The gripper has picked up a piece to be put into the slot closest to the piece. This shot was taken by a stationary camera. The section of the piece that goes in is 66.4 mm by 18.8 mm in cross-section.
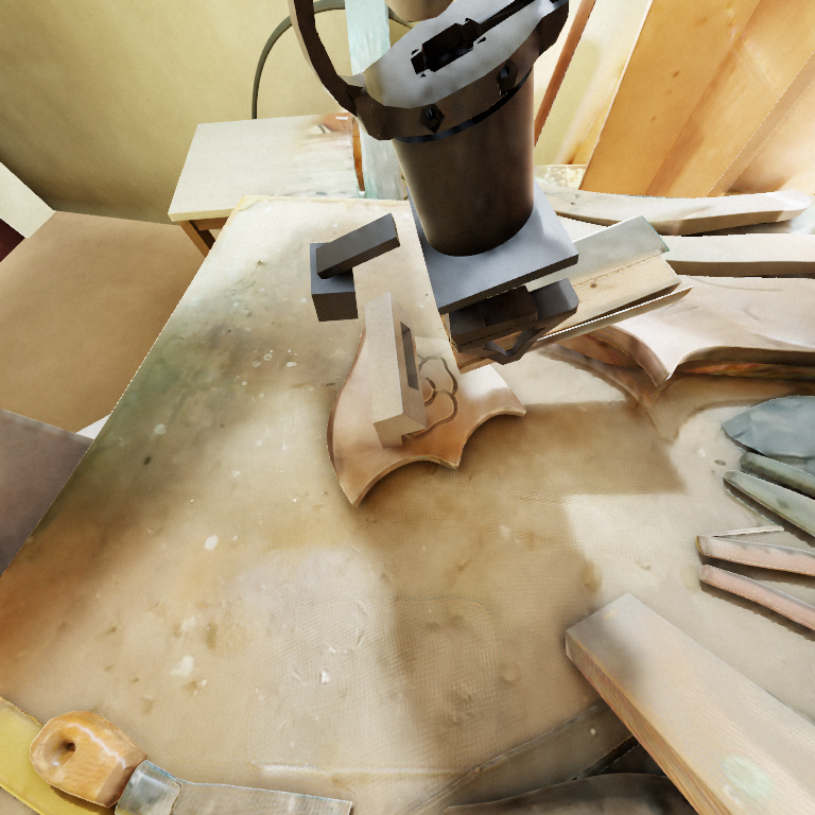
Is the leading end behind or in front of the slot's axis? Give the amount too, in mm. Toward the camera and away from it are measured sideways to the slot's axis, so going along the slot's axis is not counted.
Can't tell exactly from this view: probably between 5.0 mm in front and 6.0 mm behind. I'd look again from closer, or from another side.

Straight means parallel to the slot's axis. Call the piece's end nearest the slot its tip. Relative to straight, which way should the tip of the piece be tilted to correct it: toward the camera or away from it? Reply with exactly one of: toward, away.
away

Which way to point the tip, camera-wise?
Away from the camera.

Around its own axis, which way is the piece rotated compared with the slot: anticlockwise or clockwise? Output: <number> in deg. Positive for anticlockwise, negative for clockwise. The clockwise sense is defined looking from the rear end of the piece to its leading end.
1
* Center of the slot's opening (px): [409, 355]
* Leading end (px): [448, 339]
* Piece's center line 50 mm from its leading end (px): [509, 316]
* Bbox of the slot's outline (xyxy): [400, 322, 418, 389]
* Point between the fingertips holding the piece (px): [495, 325]
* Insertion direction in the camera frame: [-0.87, 0.28, 0.41]
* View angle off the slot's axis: 69 degrees
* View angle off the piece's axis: 89 degrees
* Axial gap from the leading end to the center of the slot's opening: 36.3 mm
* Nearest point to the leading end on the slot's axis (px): [448, 339]
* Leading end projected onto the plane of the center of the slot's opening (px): [409, 355]
